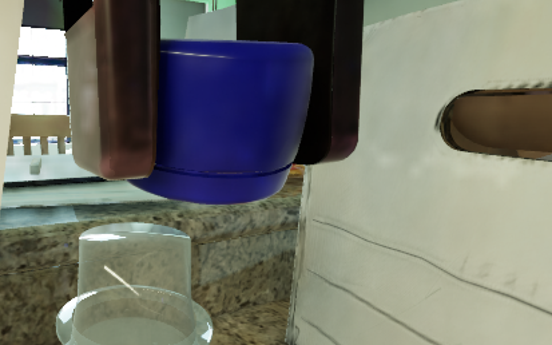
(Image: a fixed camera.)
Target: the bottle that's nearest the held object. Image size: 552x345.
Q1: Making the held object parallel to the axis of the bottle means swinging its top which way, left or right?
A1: Left

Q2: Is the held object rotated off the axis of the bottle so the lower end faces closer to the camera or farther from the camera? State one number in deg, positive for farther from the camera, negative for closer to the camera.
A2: 11

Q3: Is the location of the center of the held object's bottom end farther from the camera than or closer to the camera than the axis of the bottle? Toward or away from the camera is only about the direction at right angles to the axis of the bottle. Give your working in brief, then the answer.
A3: Lower end at (197,173), bottle at (134,236)
Gap along the axis ≈ 14.5 mm
Pushed straight on, it lands at (193,251)
Its miss has a component of 12.3 px closer to the camera
Scale that way ≈ 1.61 px/mm
Offset = 12.3 / 1.61 = 7.6 mm
Answer: Closer

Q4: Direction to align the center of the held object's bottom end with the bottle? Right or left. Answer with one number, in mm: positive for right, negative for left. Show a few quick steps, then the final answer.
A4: Lower end at (197,173), bottle at (134,236)
Gap along the axis ≈ 14.5 mm
Pushed straight on, it lands at (193,251)
Its miss has a component of 59.1 px right
Scale that way ≈ 5.17 px/mm
Offset = 59.1 / 5.17 = 11.4 mm
Answer: -11.4

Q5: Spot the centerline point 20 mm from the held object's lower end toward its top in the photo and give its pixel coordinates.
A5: (211,52)

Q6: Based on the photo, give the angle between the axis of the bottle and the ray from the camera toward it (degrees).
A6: 73 deg

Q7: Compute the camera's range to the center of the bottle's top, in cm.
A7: 8.0 cm
